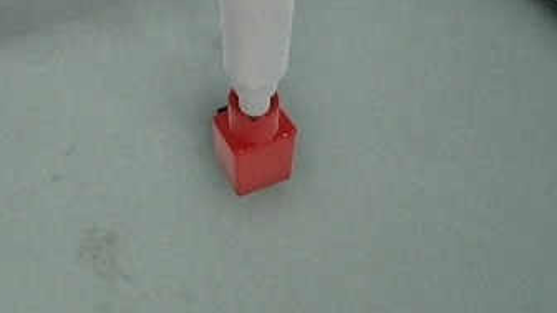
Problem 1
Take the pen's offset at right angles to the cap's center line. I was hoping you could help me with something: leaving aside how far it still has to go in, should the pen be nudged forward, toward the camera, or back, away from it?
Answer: back
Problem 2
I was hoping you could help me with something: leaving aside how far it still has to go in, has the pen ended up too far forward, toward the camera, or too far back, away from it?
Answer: forward
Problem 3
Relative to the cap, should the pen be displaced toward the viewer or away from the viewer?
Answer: Away from the viewer
